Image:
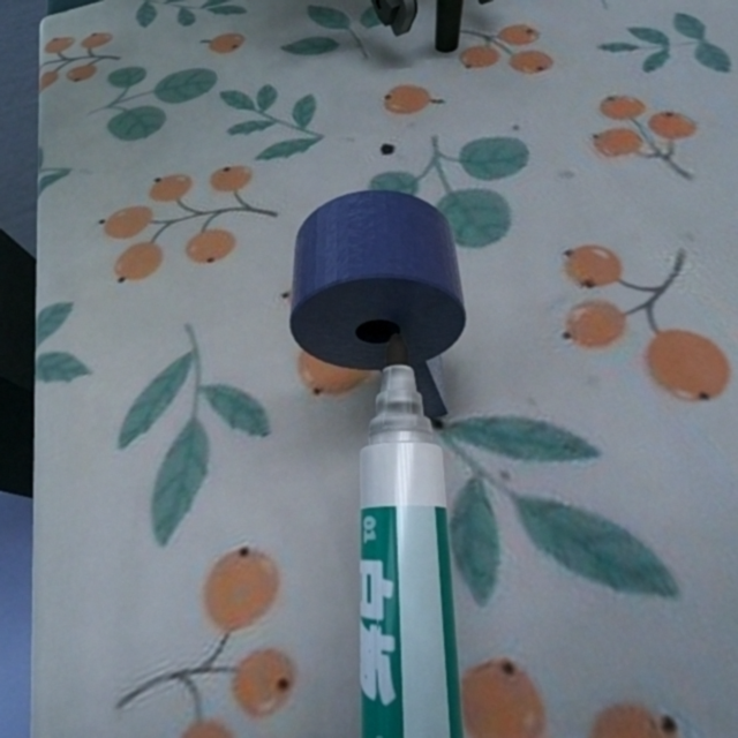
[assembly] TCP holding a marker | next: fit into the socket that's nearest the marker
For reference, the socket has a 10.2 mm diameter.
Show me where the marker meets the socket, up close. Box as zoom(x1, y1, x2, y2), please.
zoom(300, 280, 490, 470)
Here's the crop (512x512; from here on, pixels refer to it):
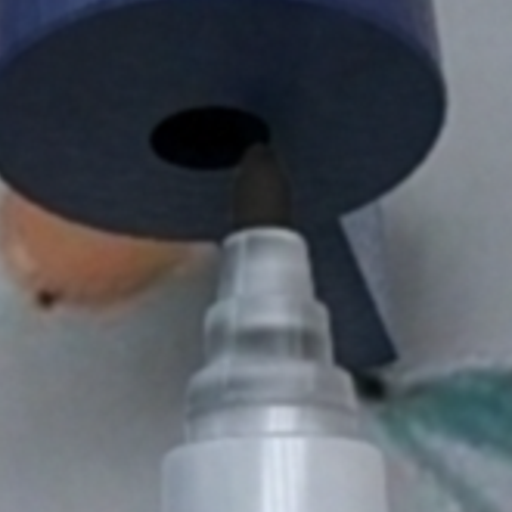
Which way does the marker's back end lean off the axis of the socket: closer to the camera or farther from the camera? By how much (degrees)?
Farther, 4°
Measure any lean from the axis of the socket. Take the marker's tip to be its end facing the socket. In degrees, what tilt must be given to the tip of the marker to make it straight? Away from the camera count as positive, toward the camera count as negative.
+4°
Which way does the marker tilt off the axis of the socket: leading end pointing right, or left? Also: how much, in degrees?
Right, 1°
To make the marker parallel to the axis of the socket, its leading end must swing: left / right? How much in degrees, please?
Left, 1°
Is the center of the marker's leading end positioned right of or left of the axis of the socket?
Right
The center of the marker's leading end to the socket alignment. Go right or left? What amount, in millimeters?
Left, 4.1 mm
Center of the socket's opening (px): [210, 140]
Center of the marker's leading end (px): [260, 148]
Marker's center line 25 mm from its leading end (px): [271, 448]
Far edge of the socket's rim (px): [213, 170]
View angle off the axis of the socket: 58°
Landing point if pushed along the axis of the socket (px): [259, 138]
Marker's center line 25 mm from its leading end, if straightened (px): [278, 442]
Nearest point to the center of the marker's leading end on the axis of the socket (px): [210, 150]
